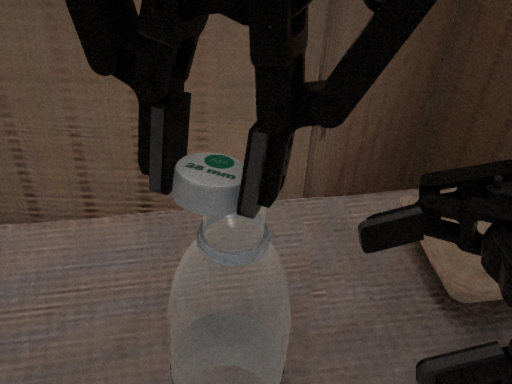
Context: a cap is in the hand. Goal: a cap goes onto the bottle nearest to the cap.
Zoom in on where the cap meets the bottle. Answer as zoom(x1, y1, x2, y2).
zoom(130, 100, 310, 280)
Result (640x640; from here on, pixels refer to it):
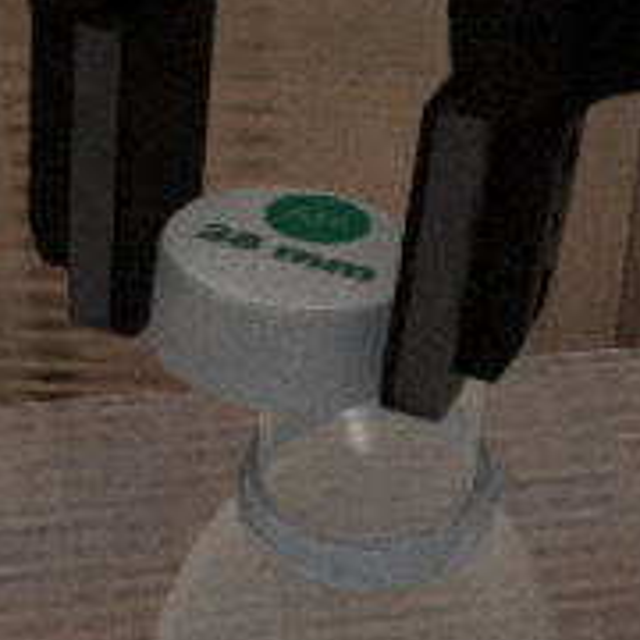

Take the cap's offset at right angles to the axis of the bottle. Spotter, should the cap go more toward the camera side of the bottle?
Yes

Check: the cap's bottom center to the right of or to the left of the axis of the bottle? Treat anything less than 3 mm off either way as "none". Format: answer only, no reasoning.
left

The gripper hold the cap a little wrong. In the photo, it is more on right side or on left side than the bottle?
Left side

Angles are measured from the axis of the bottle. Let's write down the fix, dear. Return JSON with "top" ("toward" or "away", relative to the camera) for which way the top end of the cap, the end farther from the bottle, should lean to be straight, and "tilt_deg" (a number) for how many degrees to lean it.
{"top": "toward", "tilt_deg": 10.5}

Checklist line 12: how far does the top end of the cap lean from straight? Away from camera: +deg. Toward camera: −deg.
10.5°

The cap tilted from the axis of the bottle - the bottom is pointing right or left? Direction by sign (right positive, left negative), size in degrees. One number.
-5.5

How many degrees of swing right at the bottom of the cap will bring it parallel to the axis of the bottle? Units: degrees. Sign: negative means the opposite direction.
5.5
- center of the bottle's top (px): [372, 386]
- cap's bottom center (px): [284, 342]
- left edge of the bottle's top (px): [258, 386]
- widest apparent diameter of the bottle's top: 223 px
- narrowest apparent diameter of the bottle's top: 150 px
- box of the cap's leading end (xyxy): [148, 277, 416, 416]
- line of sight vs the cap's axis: 59.5°
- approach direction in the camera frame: [-0.05, 0.76, 0.65]
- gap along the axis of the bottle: 4.8 mm
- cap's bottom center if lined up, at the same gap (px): [373, 356]
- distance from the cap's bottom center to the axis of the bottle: 10.4 mm
